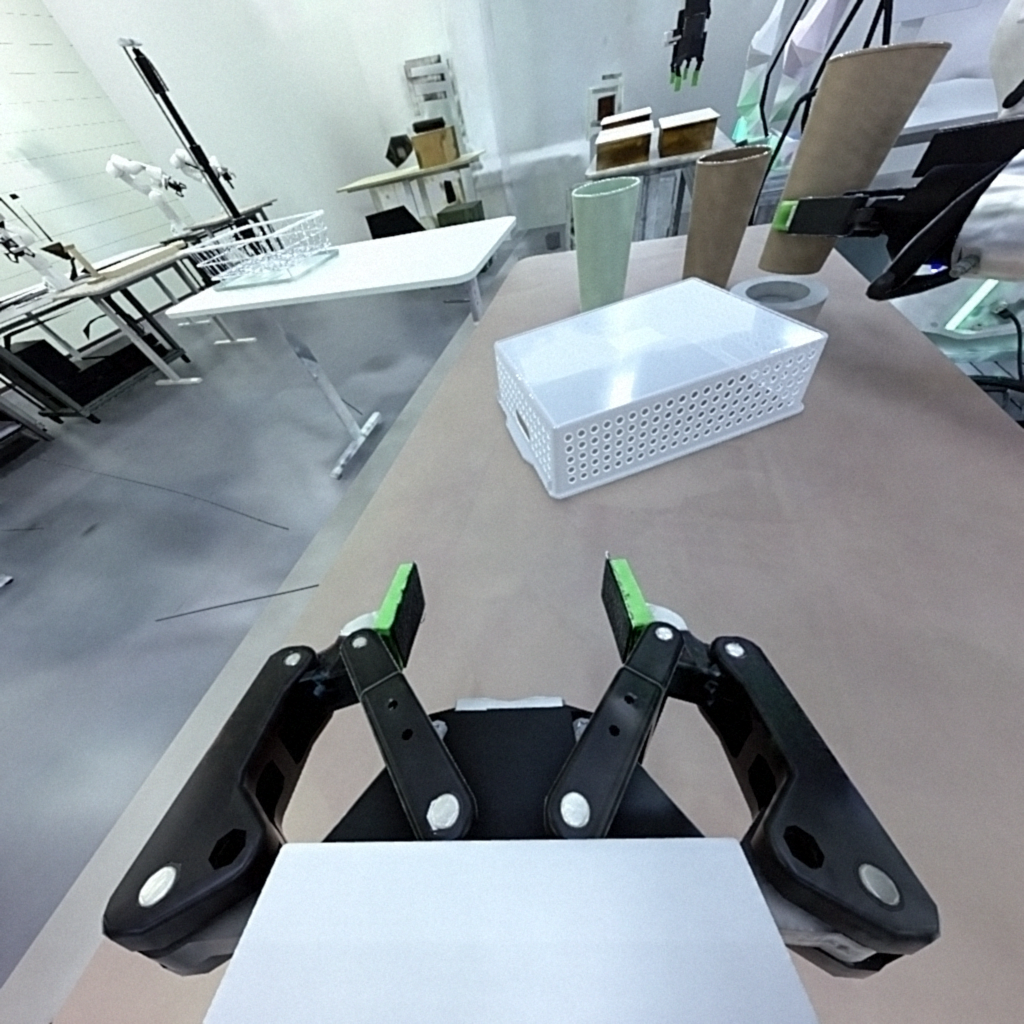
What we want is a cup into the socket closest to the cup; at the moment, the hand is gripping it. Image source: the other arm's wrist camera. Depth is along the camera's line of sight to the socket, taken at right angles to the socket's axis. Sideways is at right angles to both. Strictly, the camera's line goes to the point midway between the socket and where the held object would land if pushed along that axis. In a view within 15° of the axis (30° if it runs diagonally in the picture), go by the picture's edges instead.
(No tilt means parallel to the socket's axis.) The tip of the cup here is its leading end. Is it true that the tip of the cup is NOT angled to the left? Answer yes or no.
no
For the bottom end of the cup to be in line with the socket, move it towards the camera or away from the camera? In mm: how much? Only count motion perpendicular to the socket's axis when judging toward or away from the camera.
Unclear from this view: somewhere between 9.0 mm towards and 3.0 mm away. I'd look again from closer, or from another side.
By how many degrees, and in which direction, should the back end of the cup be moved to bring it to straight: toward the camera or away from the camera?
9°, toward the camera
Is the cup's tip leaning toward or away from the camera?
It's leaning toward the camera.
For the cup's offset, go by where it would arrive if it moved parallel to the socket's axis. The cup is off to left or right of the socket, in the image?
Right
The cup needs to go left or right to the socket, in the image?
Left
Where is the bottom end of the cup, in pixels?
[787, 269]
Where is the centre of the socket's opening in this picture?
[776, 291]
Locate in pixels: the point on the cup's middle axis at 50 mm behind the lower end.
[811, 215]
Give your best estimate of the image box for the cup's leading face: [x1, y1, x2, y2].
[757, 264, 818, 275]
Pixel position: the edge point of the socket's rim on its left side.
[745, 290]
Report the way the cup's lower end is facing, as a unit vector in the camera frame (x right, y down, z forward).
[0.03, 0.70, 0.71]
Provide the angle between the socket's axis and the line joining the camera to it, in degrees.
70 degrees
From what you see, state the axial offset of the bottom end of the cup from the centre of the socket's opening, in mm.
23.3 mm
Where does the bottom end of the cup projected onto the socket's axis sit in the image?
[785, 270]
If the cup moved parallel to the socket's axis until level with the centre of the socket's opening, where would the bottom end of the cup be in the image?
[779, 290]
